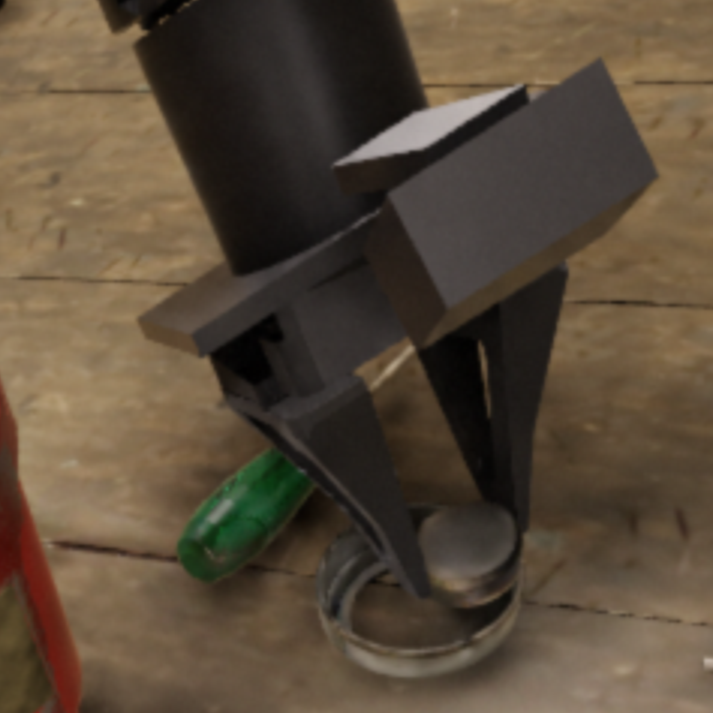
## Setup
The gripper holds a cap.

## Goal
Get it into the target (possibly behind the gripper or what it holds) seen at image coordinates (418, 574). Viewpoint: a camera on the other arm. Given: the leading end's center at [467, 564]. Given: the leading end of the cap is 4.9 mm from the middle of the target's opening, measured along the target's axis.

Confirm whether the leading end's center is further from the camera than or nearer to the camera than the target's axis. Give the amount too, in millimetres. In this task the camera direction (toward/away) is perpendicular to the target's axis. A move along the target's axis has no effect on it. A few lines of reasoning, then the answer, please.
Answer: Leading end at [467, 564], target at [418, 574]
Gap along the axis ≈ 4.9 mm
Pushed straight in, it lands at [466, 576]
Its miss has a component of 2.6 px nearer to the camera
Scale that way ≈ 2.43 px/mm
Offset = 2.6 / 2.43 = 1.1 mm
So: nearer, 1.1 mm

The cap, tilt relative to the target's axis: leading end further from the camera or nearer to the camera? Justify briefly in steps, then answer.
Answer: If it were straight, the cap would be seen about 45° from end-on
It's seen about 39° from end-on
Its top leans 45 - 39 = 6° nearer to the camera, so its leading end points further from the camera
So: further

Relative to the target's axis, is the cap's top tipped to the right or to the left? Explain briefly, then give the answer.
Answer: Leading end at [467, 564]
10 mm back along its center line: [465, 542]
If it were straight, that would be at [469, 539]
The difference has a component of 4.5 px to the left
At about 3.55 px/mm, that's 4.5 / 3.55 = 1.3 mm
Its top leans asin(1.3 / 10) = 7° that way, so its leading end points to the right
So: left
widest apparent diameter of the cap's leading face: 111 px
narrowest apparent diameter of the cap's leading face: 84 px
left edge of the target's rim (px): [321, 575]
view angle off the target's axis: 45 deg
